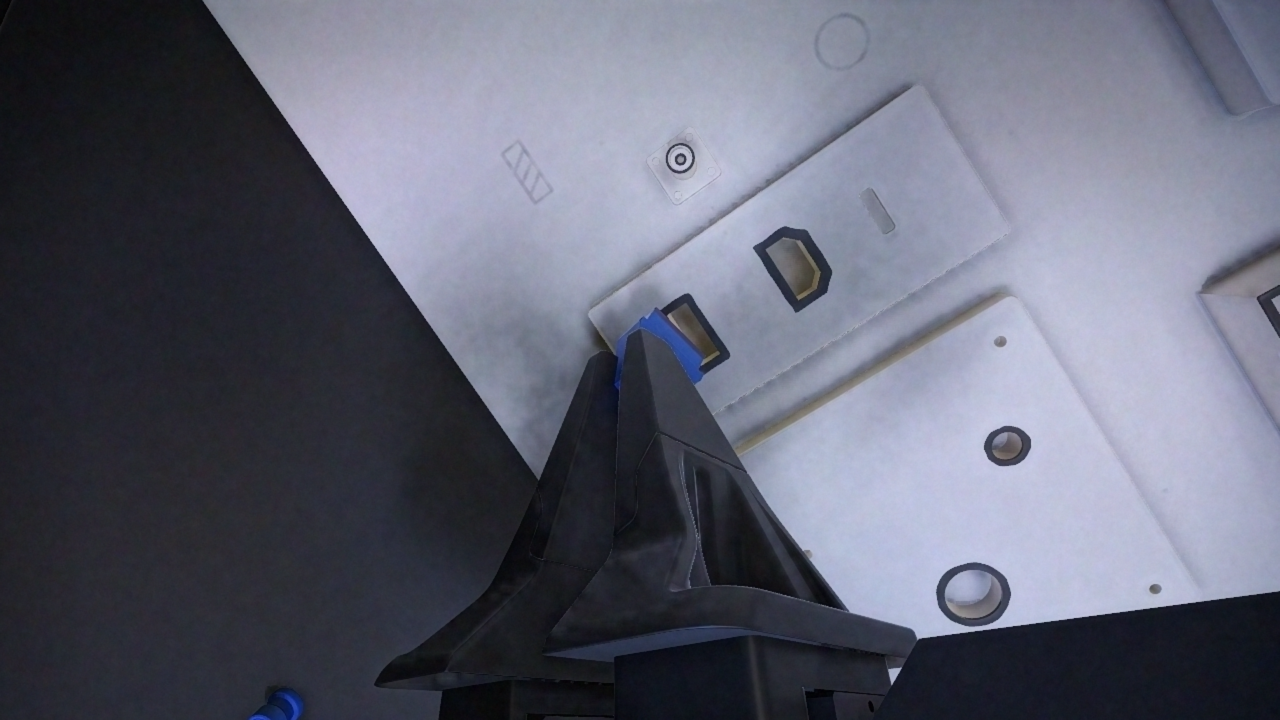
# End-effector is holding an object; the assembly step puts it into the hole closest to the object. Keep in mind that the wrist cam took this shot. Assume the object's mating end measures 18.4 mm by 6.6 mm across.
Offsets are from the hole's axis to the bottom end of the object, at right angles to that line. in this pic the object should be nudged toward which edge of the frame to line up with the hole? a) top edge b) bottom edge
b
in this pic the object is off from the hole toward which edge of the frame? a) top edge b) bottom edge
a
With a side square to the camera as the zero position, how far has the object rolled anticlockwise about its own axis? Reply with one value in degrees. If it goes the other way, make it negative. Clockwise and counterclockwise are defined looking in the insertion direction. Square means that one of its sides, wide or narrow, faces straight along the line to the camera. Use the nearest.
-14.4
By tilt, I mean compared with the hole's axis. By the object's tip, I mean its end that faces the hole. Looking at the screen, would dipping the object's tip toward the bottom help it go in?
Yes
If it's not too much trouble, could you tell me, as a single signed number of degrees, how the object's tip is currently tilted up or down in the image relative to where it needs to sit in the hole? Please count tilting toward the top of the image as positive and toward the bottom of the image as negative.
+21.0°
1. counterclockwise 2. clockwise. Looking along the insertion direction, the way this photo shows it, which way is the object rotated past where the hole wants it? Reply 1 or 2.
1
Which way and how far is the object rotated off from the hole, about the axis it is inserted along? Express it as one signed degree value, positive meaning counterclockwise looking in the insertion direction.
+9.5°
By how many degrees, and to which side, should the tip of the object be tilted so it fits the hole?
13.1° to the left
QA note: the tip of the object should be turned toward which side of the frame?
Left
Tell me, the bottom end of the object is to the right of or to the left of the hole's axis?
left
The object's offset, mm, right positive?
-4.1 mm
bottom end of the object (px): (673, 338)
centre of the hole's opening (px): (693, 334)
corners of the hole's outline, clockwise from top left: (666, 315), (686, 302), (720, 354), (700, 366)
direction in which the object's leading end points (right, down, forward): [0.35, -0.50, 0.79]
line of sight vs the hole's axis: 7.7 deg
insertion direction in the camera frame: [0.13, -0.17, 0.98]
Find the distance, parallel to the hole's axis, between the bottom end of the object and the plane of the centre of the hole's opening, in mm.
Can't tell exactly when looking along the axis: roughly 20 to 39 mm. A look from the side would help.
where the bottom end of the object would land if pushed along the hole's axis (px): (680, 326)
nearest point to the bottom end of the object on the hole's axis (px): (688, 348)
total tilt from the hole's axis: 25.0 deg
